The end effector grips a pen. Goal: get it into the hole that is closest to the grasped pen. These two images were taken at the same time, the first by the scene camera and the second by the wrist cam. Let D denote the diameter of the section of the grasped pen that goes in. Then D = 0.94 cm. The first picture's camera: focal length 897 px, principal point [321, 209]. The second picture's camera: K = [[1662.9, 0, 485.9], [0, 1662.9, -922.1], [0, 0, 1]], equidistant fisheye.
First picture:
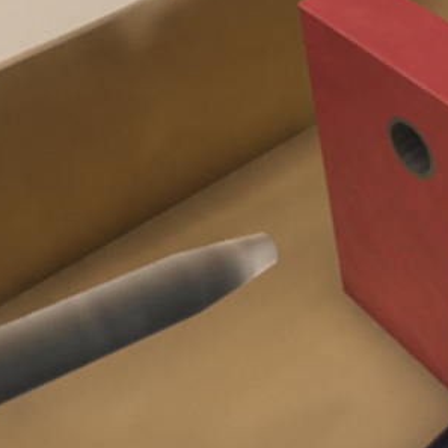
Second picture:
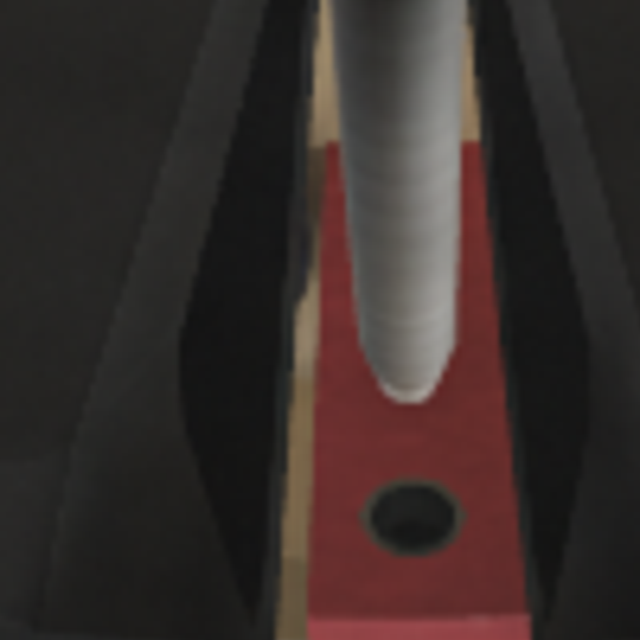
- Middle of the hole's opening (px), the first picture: [410, 148]
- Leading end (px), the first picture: [268, 247]
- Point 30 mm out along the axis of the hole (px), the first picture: [282, 230]
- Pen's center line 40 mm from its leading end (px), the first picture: [53, 341]
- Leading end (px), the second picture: [408, 383]
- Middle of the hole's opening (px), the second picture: [412, 516]
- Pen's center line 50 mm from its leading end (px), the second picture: [403, 221]
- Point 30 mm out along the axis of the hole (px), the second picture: [407, 410]
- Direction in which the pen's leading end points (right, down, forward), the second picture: [-0.02, 0.91, 0.42]
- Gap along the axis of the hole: 0.0333 m
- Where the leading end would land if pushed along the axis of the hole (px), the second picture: [414, 503]
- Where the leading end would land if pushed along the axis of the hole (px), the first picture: [410, 156]

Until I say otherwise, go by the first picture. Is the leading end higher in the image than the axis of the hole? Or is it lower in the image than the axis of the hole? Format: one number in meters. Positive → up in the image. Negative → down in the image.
-0.0012

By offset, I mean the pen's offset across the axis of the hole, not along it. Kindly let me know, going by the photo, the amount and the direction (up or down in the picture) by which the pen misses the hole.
Down, 1.2 mm

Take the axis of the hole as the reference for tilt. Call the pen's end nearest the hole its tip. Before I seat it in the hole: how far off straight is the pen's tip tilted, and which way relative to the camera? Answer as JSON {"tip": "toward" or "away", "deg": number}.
{"tip": "away", "deg": 10}

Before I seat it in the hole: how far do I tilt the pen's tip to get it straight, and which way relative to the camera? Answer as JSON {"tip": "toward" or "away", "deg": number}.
{"tip": "toward", "deg": 10}
